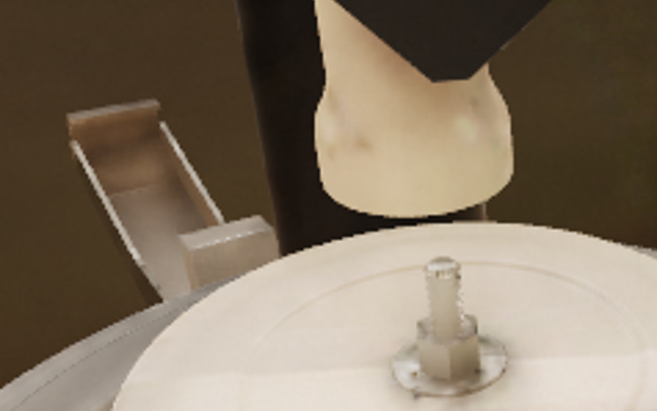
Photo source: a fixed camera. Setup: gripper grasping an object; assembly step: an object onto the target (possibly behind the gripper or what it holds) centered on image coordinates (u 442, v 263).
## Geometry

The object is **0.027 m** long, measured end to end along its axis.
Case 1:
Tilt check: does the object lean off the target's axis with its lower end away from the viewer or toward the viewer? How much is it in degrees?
Toward, 1°
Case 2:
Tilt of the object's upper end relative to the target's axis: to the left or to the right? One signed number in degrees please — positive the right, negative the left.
-1
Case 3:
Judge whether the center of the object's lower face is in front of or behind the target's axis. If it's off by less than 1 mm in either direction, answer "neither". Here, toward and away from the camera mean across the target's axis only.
In front
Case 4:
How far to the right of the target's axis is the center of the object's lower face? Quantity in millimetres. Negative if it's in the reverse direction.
-1.7
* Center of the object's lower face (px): (420, 175)
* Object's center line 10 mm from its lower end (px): (411, 98)
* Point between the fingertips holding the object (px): (377, 6)
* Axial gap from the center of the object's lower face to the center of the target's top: 14.2 mm
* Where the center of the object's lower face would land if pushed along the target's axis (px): (429, 275)
